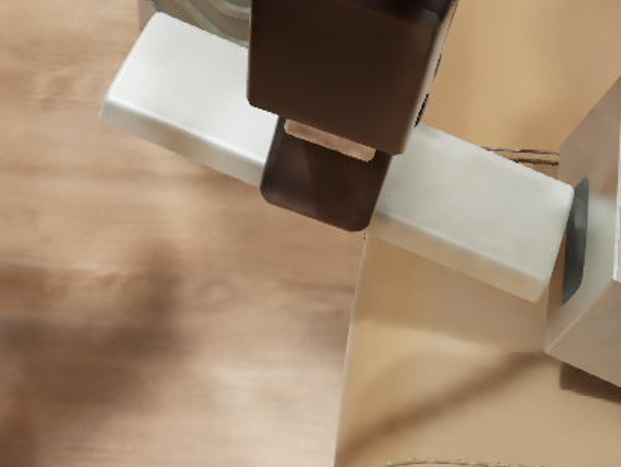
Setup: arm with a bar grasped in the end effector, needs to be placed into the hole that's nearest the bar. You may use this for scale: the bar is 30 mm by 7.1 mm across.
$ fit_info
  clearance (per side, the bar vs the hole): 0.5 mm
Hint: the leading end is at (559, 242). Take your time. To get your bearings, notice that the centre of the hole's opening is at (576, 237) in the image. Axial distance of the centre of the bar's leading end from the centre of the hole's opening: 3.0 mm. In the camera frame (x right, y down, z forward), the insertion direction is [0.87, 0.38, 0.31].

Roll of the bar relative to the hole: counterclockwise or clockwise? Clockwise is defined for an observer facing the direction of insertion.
counterclockwise

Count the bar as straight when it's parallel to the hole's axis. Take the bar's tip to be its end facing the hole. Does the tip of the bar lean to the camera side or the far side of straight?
It leans to the camera side, by 14.4°.

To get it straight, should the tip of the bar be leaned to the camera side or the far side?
Lean it 14.4° to the far side.

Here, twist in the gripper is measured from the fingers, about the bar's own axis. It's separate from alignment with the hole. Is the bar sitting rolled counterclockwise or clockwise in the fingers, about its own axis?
counterclockwise

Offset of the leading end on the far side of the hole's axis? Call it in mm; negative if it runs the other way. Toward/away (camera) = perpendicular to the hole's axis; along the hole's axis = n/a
-0.8

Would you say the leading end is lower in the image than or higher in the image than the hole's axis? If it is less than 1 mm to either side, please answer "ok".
lower

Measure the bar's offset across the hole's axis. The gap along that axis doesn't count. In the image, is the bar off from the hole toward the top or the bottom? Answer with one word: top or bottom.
bottom

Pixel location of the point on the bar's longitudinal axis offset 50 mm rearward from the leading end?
(318, 140)

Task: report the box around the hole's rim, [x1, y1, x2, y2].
[561, 176, 588, 304]

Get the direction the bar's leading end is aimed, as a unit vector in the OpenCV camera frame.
[0.92, 0.38, 0.06]
